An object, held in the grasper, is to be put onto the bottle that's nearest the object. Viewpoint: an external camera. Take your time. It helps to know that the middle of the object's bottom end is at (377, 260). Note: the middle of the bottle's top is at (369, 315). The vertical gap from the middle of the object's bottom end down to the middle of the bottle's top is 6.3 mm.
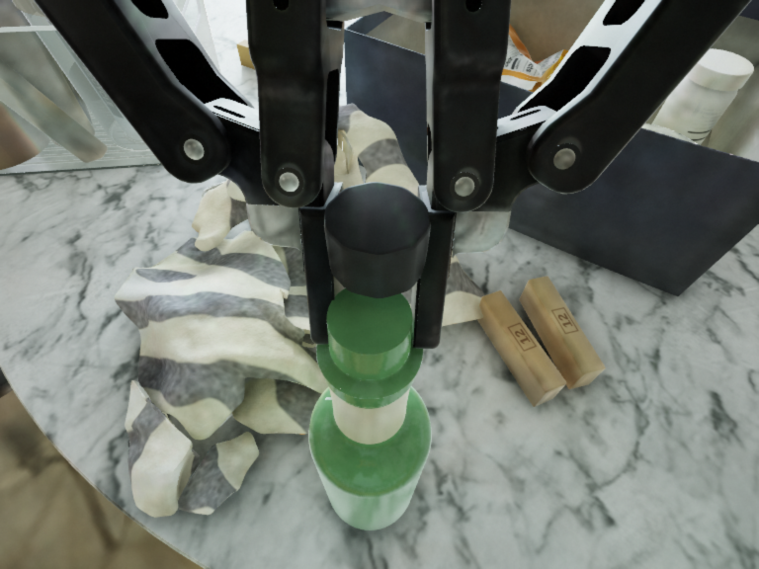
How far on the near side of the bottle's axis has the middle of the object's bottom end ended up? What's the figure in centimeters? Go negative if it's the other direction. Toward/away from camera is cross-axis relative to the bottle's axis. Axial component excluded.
-1.1
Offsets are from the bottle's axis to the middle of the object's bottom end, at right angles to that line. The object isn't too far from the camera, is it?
Yes, it is.
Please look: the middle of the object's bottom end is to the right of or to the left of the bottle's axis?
right
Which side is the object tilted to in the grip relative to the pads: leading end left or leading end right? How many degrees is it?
1° left
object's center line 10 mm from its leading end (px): (377, 230)
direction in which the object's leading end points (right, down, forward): [-0.02, 0.61, 0.79]
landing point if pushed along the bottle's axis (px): (376, 277)
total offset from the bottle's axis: 1.1 cm
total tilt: 1°
